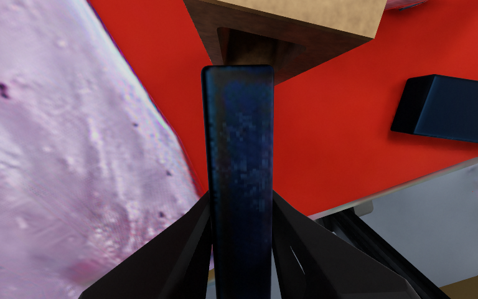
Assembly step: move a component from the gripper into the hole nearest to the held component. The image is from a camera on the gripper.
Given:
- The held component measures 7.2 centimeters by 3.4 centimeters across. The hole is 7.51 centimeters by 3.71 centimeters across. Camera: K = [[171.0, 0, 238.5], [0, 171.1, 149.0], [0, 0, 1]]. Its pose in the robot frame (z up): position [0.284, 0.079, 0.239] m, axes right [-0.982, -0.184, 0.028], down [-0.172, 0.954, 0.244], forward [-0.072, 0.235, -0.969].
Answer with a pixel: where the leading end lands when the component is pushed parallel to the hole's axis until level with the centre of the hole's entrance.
[238, 60]
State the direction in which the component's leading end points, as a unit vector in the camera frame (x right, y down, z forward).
[-0.03, -0.98, -0.21]
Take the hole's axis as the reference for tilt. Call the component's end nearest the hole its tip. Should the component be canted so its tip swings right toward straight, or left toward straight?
Right
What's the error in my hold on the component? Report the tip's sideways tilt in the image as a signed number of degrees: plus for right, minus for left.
-12°
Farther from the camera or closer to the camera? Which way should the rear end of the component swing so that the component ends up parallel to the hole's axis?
Farther
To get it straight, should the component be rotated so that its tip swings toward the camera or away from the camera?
Toward the camera
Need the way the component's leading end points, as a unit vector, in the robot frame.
[0.21, -0.98, -0.03]
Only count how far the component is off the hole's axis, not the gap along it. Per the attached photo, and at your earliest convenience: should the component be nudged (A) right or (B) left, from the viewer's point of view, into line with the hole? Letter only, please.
A
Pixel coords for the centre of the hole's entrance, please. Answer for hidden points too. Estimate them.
[252, 61]
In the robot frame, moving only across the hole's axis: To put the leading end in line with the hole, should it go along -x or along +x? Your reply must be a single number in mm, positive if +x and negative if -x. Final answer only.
-8.2
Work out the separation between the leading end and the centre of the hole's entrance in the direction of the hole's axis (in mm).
10.4 mm
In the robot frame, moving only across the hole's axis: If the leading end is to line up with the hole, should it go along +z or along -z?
+z
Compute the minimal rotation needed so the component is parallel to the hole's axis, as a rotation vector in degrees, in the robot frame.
[-2, 0, -12]
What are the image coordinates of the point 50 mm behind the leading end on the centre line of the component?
[237, 154]
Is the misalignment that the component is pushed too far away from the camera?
Yes
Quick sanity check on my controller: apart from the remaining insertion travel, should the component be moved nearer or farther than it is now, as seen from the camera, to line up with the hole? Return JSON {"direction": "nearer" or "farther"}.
{"direction": "nearer"}
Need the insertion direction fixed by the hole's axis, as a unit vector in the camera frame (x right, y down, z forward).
[0.18, -0.95, -0.23]
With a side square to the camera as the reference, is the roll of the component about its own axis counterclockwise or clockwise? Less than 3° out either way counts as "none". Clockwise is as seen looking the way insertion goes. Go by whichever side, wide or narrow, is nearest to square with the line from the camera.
none
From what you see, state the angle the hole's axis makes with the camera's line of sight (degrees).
76°
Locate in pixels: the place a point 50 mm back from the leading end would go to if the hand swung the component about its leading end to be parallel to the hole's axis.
[222, 153]
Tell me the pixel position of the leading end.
[235, 78]
